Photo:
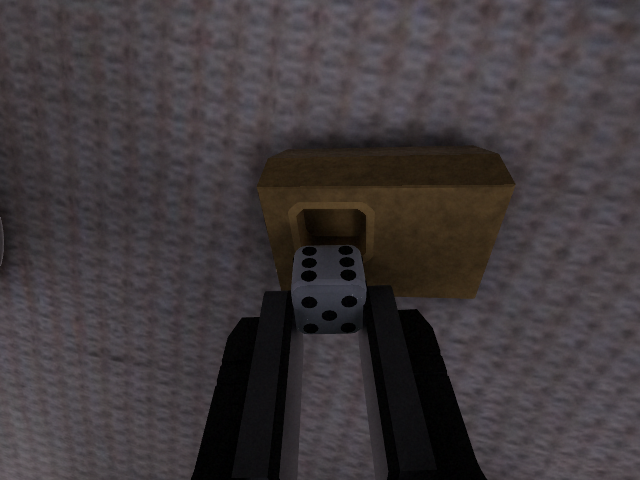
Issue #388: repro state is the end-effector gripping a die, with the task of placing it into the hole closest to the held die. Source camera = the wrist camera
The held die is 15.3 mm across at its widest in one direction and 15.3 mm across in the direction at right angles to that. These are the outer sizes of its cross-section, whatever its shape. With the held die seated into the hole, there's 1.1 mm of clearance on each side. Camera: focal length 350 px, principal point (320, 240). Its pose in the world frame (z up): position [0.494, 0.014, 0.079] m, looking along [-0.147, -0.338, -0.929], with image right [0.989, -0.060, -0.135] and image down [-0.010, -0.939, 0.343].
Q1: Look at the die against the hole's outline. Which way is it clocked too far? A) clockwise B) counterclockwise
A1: A

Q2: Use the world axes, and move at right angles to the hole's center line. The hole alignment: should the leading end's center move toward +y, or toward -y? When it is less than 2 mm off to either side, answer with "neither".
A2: neither

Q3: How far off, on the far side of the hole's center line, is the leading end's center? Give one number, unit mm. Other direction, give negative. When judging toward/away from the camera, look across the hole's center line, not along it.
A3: 0.1

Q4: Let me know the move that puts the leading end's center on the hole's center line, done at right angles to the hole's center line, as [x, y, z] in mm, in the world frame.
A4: [0.4, 0.0, 0.0]

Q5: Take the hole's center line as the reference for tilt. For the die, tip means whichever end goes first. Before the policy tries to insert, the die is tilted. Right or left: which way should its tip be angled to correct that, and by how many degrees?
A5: Right, 5 degrees

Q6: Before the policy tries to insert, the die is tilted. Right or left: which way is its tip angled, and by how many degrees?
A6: Left, 5 degrees

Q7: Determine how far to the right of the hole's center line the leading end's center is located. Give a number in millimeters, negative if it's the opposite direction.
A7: -0.4

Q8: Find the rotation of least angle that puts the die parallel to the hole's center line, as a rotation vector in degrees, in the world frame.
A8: [6, -6, -3]

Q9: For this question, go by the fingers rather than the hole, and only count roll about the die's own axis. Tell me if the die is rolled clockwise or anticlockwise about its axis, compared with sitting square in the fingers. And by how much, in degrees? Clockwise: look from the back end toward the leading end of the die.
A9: 2 degrees clockwise

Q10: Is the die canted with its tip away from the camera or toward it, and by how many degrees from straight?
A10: Tip away from the camera, 7°

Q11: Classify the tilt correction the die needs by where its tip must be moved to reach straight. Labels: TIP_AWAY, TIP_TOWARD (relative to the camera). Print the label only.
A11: TIP_TOWARD
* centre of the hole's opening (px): (332, 235)
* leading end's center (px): (327, 265)
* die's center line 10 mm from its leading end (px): (328, 296)
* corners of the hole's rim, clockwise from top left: (295, 208), (366, 208), (365, 259), (302, 258)
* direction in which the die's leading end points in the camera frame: [-0.01, -0.60, 0.80]
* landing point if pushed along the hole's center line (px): (330, 235)
